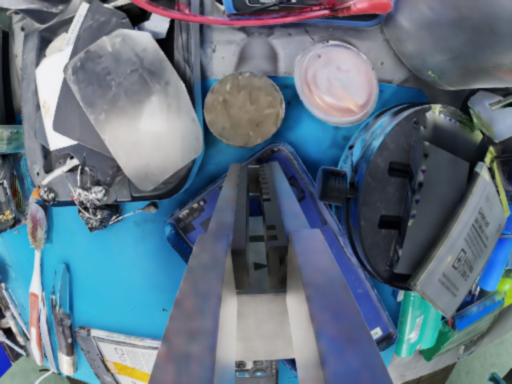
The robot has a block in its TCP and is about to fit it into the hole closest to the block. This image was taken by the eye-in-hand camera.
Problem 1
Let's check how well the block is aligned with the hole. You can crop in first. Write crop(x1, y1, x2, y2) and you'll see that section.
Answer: crop(160, 150, 300, 290)
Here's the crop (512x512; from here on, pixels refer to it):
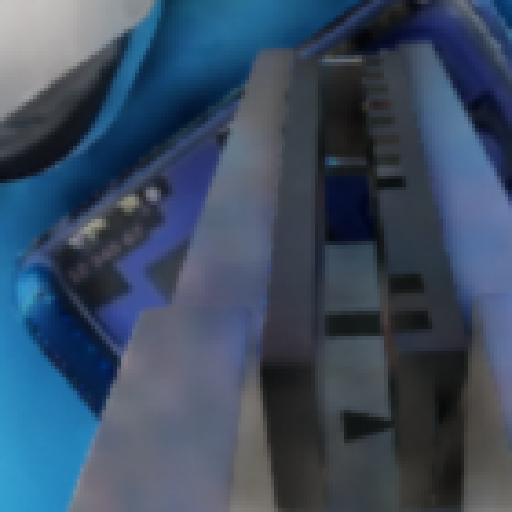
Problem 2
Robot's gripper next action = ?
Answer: Turn the block 6.0° clockwise, as seen from its rear end. Then push it straight in.
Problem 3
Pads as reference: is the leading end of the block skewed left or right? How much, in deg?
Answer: Left, 0.5°
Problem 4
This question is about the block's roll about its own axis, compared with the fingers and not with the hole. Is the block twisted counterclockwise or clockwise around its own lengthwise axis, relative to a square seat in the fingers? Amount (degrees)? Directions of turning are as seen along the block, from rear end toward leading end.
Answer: Unclear from this view: somewhere between 20.0° clockwise and 10.0° counterclockwise. I'd look again from closer, or from another side.
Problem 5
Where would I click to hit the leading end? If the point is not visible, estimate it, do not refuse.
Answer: [350, 173]
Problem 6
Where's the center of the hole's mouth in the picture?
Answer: [358, 324]
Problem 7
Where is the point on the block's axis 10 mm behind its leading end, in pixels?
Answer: [347, 82]
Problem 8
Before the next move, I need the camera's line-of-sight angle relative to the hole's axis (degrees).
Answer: 68.4°
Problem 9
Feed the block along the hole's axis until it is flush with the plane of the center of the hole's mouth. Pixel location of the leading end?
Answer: [356, 321]
